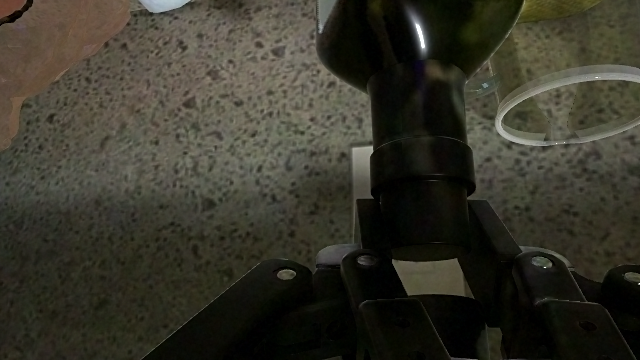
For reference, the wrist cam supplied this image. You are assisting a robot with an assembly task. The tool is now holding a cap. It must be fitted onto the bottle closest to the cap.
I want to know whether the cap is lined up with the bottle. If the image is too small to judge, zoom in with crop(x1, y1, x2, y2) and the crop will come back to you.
crop(350, 170, 540, 360)
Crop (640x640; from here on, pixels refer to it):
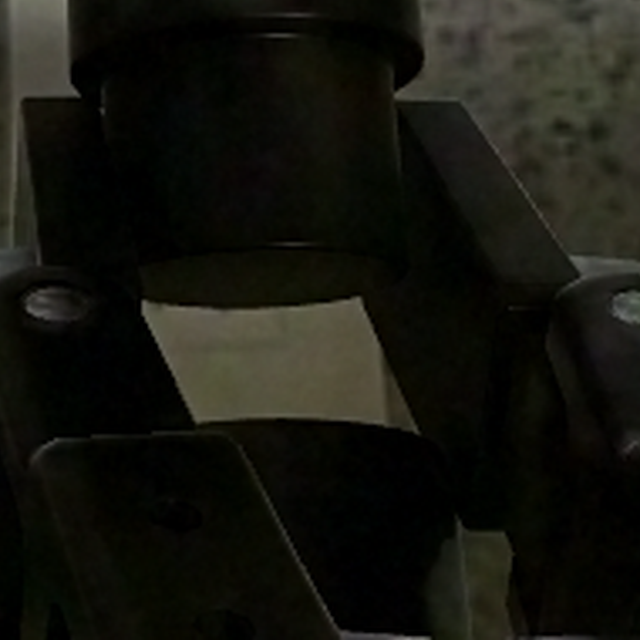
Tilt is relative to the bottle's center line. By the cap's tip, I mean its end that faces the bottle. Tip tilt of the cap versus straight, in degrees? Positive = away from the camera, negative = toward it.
+6°
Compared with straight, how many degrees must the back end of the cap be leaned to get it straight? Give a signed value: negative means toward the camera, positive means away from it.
+6°
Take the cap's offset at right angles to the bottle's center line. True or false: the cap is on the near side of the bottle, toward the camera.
False
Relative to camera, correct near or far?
Near
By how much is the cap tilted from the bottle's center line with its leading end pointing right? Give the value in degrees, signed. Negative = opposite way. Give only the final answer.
0
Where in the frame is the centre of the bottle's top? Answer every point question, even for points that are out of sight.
[257, 281]
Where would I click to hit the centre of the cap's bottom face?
[263, 457]
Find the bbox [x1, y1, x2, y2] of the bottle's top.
[108, 248, 410, 310]
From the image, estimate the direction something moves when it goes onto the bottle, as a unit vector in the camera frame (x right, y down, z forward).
[0.00, -0.94, 0.34]
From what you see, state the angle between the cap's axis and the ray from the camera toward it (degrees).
78°
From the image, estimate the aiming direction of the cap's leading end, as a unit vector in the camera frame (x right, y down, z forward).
[0.02, -0.90, 0.43]
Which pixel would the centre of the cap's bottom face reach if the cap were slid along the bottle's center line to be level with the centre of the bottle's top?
[253, 295]
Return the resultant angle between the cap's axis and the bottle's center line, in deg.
6°
